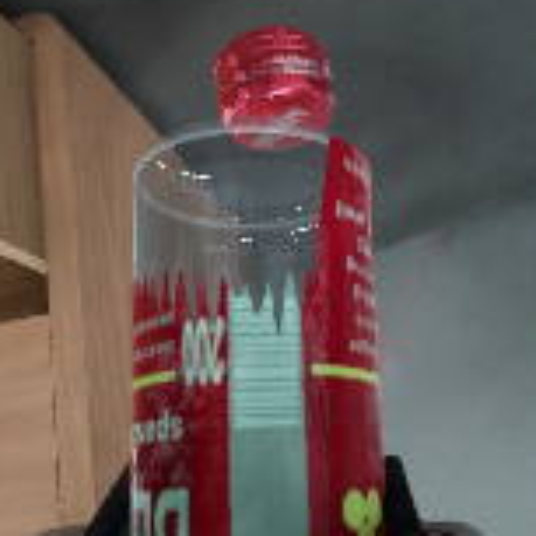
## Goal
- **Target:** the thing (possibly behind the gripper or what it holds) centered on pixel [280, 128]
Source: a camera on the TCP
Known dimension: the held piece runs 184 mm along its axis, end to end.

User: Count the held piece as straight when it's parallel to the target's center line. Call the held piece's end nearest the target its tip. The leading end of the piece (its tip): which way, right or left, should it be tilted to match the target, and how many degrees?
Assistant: Left, 6°

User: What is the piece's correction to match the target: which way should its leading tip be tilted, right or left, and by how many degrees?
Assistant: Left, 6 degrees

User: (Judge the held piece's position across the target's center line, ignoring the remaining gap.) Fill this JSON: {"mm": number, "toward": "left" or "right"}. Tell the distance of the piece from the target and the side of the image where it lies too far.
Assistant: {"mm": 7.9, "toward": "left"}

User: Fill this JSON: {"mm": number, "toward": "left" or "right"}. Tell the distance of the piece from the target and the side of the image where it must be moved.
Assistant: {"mm": 7.9, "toward": "right"}

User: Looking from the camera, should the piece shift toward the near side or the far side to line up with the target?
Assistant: Far side

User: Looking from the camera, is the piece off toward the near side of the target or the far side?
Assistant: Near side

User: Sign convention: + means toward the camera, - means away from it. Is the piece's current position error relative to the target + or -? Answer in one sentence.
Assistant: The error is +.
